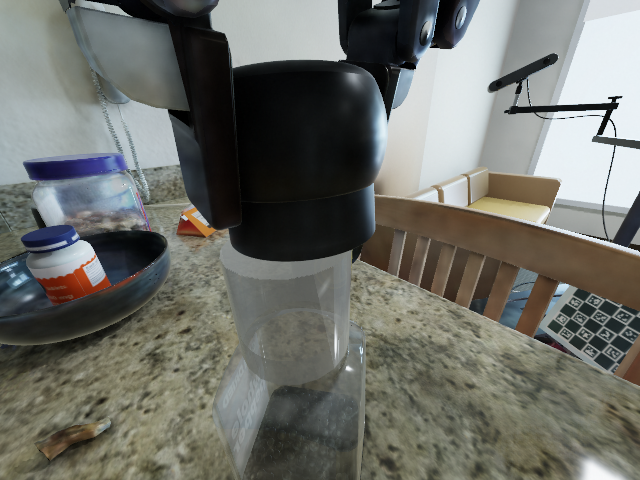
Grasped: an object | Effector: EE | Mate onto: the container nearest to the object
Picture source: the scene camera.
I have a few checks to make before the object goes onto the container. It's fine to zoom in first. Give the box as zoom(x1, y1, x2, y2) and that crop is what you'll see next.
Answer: zoom(120, 0, 460, 340)
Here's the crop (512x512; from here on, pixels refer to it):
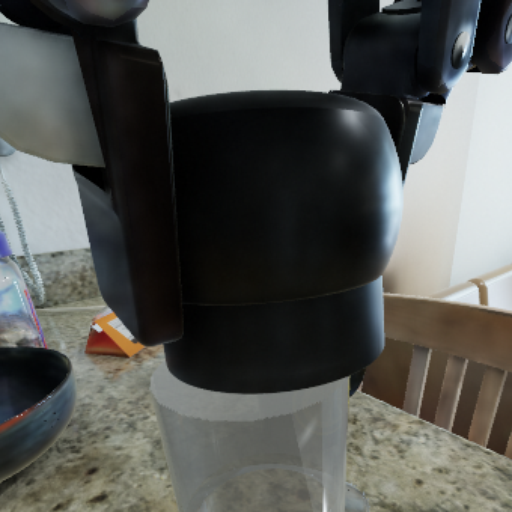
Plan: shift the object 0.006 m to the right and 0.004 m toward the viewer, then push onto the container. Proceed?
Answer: Not yet. That move goes the wrong way. Tilt the object's upper end 2 deg to the right and 3 deg toward the viewer, pivoting on its leading end. Shift the object 0.006 m to the left and 0.004 m toward the viewer. Then slide it straight on.
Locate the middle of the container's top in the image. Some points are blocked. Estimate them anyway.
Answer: [251, 365]
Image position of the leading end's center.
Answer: [276, 344]
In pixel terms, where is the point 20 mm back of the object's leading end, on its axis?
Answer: [267, 253]
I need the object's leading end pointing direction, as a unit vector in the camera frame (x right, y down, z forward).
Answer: [0.07, 0.92, 0.39]
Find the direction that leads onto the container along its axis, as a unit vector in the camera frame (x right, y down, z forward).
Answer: [0.03, 0.90, 0.43]
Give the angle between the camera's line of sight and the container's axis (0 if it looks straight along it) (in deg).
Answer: 64
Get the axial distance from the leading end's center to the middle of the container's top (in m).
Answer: 0.003
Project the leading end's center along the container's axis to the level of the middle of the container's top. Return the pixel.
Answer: [277, 355]
